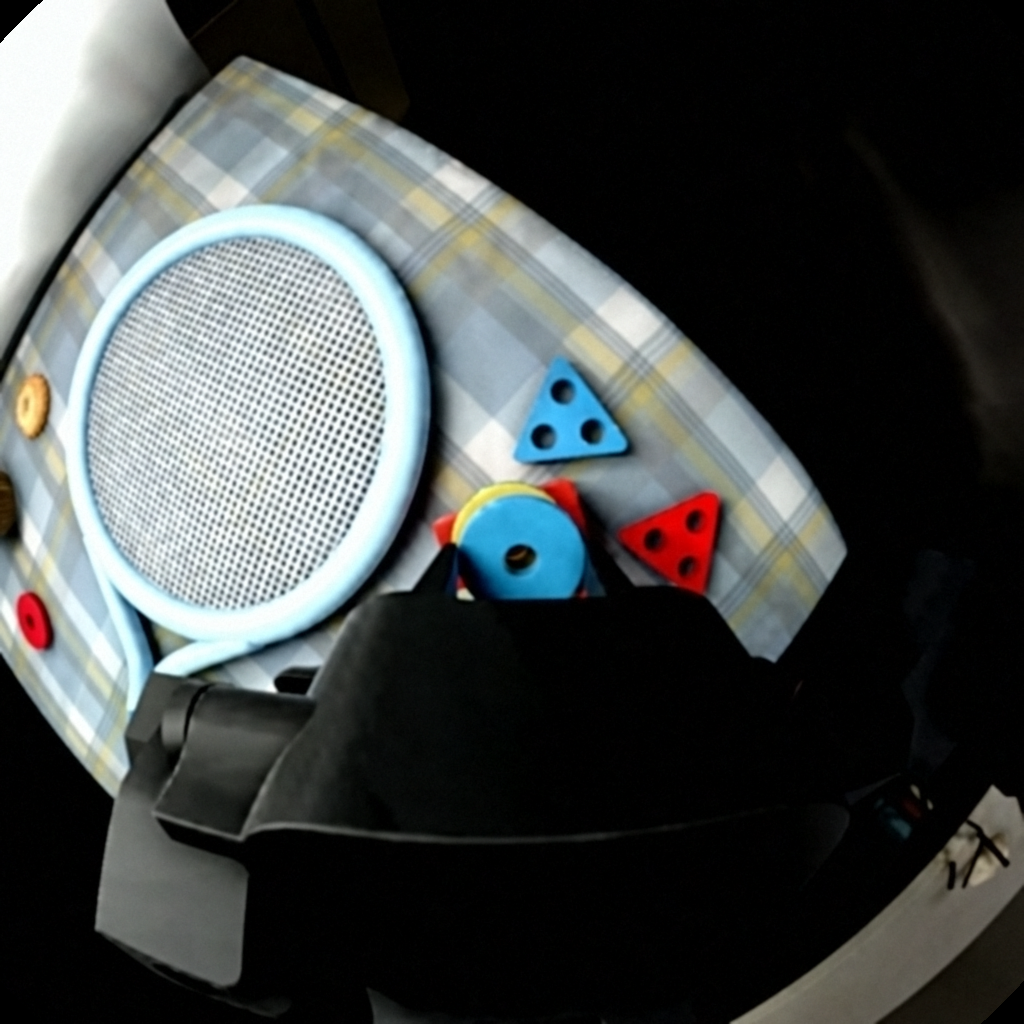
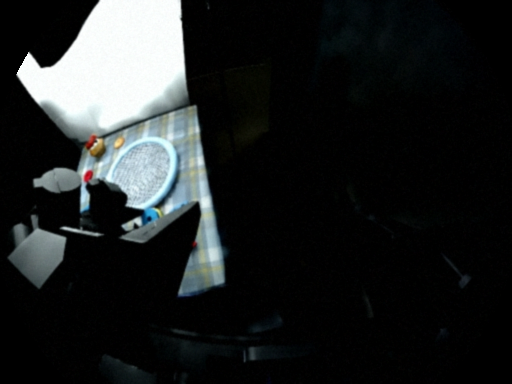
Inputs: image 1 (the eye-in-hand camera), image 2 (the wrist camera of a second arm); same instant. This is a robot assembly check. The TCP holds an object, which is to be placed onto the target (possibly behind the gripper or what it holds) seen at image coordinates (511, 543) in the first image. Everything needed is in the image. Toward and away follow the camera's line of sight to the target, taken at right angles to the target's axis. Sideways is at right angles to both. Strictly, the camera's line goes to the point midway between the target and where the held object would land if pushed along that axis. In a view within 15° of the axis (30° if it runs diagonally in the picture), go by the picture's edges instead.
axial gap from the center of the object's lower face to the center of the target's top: 5.5 mm
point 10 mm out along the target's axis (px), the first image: (512, 548)
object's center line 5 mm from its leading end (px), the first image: (521, 558)
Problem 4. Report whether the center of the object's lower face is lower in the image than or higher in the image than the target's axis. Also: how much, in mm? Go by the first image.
lower, 2.5 mm
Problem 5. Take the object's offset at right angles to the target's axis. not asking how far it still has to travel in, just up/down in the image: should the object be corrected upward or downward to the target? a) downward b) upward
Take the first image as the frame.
b
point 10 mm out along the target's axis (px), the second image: (150, 217)
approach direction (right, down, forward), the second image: [0.00, 0.39, 0.92]
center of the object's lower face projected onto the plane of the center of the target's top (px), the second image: (152, 220)
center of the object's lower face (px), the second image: (151, 219)
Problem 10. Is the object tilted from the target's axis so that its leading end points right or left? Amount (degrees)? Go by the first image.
0°
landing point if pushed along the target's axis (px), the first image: (520, 550)
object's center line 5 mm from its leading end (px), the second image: (150, 219)
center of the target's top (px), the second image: (152, 218)
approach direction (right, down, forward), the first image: [-0.01, -0.10, 0.99]
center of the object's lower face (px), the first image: (520, 553)
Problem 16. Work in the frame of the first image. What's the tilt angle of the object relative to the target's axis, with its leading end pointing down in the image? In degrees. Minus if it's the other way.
-9
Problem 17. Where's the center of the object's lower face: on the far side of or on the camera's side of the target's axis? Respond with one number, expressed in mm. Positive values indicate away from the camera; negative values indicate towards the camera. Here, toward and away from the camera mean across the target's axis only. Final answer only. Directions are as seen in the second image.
-2.4
